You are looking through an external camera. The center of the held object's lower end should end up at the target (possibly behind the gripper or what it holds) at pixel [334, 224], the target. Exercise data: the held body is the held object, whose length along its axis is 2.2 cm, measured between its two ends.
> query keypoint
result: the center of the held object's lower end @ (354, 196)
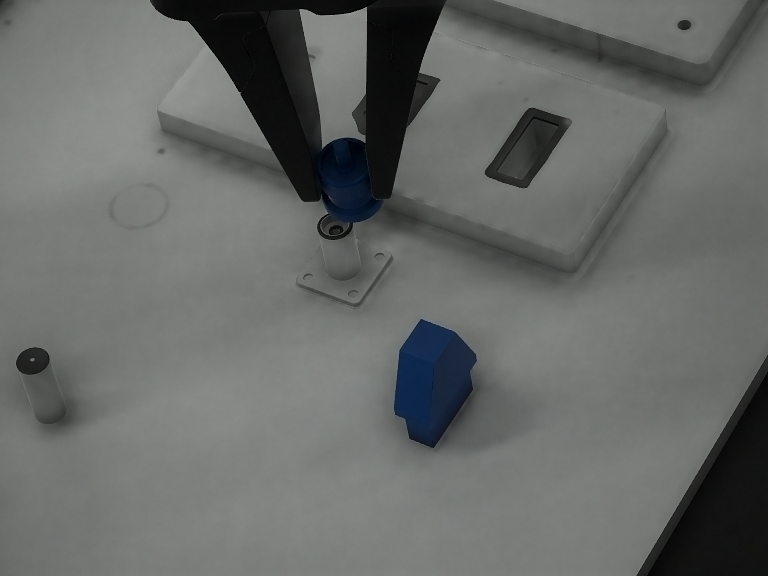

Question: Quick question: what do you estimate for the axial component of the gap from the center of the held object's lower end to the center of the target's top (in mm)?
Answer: 10.1 mm
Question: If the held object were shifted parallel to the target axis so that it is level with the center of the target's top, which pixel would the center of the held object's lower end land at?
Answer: (359, 225)
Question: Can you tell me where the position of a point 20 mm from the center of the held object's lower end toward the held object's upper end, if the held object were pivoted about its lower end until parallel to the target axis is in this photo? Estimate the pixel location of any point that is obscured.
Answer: (342, 138)
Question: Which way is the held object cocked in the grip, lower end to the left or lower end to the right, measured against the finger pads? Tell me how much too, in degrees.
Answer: 0 degrees
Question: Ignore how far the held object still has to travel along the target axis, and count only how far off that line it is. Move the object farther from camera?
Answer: Yes
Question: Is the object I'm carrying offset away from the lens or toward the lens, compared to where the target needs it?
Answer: It's offset toward the lens.
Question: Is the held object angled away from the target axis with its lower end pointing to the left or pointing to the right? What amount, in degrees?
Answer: right, 2 degrees
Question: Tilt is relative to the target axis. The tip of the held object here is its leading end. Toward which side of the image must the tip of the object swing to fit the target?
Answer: Left
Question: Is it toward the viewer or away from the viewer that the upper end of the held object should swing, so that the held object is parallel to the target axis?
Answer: away
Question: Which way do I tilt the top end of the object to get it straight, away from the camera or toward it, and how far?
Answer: Away from the camera, 10 degrees
